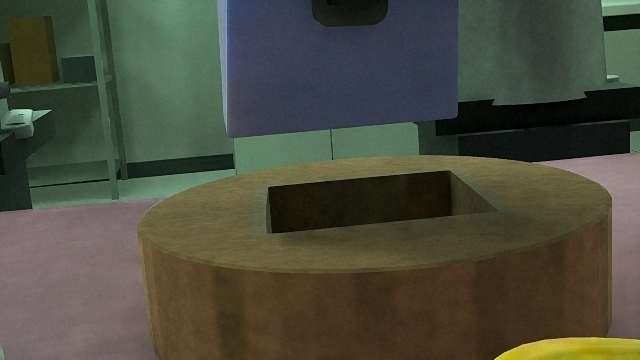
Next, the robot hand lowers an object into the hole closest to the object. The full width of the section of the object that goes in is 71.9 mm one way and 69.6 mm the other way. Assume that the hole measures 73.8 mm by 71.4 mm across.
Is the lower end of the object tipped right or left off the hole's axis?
left
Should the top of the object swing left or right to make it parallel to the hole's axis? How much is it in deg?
2° left
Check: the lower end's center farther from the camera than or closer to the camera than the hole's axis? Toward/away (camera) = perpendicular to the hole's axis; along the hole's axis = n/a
closer
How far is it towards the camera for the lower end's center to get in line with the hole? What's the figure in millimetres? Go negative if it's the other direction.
-3.1
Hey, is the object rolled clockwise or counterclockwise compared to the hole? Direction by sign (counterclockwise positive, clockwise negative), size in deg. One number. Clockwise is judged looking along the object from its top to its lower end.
4
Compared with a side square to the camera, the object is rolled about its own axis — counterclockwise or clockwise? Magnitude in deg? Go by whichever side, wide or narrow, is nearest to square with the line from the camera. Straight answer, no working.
9° counterclockwise
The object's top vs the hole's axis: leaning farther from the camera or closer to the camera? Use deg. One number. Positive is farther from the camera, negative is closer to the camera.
-5
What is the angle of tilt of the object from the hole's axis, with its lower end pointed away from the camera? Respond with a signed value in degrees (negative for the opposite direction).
5
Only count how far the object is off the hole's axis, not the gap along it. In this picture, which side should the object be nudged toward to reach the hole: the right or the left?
It should be nudged toward the right.
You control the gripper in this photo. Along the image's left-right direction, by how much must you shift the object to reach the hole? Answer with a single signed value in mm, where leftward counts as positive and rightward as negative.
-12.2 mm
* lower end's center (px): (328, 106)
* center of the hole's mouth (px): (369, 198)
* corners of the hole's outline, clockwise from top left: (263, 186), (449, 170), (501, 212), (266, 234)
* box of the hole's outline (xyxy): [263, 170, 501, 234]
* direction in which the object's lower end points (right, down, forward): [0.05, 0.95, 0.30]
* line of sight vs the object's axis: 78°
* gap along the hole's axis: 33.6 mm
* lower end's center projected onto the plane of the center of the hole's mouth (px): (334, 202)
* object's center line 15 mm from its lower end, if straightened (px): (325, 62)
